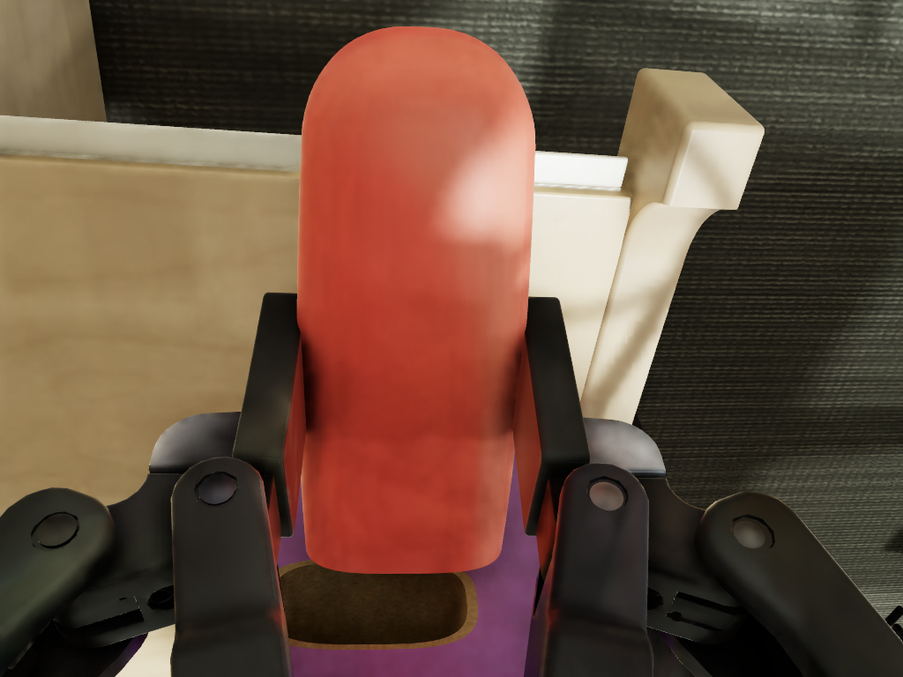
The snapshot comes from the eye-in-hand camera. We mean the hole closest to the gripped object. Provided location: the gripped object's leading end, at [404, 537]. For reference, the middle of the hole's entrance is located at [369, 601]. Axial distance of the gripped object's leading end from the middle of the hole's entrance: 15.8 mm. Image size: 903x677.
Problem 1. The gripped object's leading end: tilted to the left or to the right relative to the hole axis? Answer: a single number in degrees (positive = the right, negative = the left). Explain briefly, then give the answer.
Leading end at [404, 537]
50 mm back along its center line: [411, 356]
If it were straight, that would be at [417, 354]
The difference has a component of 6.1 px to the left
At about 5.59 px/mm, that's 6.1 / 5.59 = 1.1 mm
Its rear end leans asin(1.1 / 50) = 1° that way, so its leading end points to the right
So: 1
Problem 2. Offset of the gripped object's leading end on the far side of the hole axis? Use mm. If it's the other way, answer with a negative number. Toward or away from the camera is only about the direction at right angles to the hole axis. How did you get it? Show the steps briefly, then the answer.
Leading end at [404, 537], hole at [369, 601]
Gap along the axis ≈ 15.8 mm
Pushed straight in, it lands at [401, 582]
Its miss has a component of 19.8 px further from the camera
Scale that way ≈ 3.77 px/mm
Offset = 19.8 / 3.77 = 5.3 mm
So: 5.3
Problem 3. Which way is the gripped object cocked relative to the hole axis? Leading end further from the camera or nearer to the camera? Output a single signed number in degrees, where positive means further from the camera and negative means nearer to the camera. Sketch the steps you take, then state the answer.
Leading end at [404, 537]
50 mm back along its center line: [411, 356]
If it were straight, that would be at [417, 354]
The difference has a component of 2.5 px nearer to the camera
At about 3.39 px/mm, that's 2.5 / 3.39 = 0.7 mm
Its rear end leans asin(0.7 / 50) = 1° that way, so its leading end points further from the camera
So: 1
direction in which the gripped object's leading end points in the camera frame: [-0.06, 0.80, 0.60]
